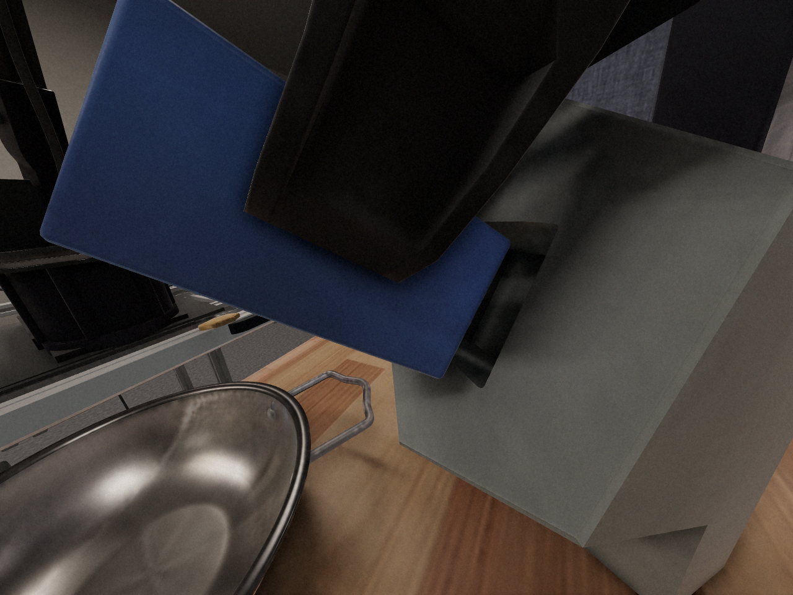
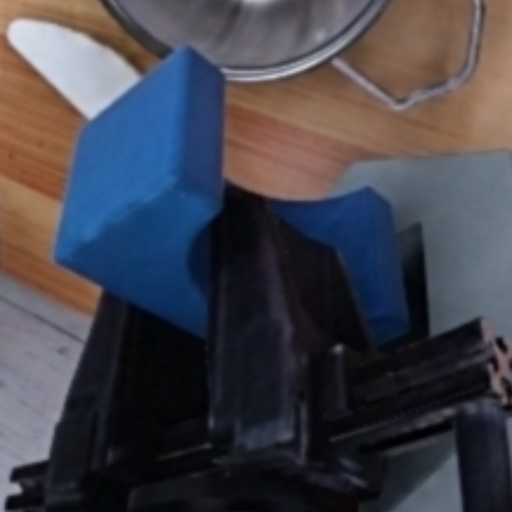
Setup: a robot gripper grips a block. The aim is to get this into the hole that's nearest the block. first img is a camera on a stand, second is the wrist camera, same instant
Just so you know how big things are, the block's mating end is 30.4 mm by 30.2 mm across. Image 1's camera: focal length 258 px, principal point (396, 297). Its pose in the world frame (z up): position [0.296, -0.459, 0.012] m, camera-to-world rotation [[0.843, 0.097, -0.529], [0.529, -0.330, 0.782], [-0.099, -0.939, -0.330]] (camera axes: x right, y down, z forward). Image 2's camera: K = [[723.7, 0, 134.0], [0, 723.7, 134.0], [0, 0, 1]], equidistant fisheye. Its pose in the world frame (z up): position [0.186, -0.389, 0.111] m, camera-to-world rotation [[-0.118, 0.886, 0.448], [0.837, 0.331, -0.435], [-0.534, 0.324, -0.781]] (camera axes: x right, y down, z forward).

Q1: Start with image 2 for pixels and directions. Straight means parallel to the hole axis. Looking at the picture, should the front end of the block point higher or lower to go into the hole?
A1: lower

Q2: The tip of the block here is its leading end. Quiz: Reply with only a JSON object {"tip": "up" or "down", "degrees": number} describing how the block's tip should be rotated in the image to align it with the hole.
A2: {"tip": "down", "degrees": 2}

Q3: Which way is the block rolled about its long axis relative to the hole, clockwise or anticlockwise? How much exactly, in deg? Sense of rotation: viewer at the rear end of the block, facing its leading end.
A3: 2° anticlockwise

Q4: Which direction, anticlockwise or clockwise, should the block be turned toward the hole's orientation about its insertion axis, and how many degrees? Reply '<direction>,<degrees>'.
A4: clockwise,2

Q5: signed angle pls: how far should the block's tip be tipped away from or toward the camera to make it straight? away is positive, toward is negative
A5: -6°

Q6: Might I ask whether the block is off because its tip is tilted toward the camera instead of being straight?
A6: No

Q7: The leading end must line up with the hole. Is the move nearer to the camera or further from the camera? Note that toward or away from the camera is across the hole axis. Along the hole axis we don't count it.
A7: Nearer

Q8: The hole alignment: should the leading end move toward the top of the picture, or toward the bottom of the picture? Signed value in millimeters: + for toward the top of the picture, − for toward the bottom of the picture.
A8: -2.8

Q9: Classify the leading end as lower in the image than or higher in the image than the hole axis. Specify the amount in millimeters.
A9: 2.8 mm higher
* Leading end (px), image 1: (443, 296)
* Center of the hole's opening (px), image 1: (467, 288)
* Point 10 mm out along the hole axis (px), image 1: (434, 275)
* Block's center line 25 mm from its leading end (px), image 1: (349, 248)
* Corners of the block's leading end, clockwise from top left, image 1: (443, 238), (518, 242), (443, 382), (397, 329)
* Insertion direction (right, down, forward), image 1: [0.87, 0.28, 0.40]
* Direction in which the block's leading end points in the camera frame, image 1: [0.84, 0.39, 0.37]
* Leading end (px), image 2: (341, 293)
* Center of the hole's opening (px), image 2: (357, 320)
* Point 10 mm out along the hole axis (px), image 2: (326, 299)
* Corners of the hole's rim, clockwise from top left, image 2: (297, 283), (421, 220), (433, 367), (288, 419)
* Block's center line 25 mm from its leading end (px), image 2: (262, 241)
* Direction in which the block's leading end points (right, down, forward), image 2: [0.75, 0.51, 0.43]
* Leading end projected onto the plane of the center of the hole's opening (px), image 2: (357, 304)
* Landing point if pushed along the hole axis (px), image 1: (460, 302)

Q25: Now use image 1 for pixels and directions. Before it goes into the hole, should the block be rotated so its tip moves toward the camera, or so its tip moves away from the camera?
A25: It should be rotated so its tip moves away from the camera.

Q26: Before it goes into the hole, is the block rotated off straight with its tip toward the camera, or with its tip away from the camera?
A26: It's rotated with its tip toward the camera.
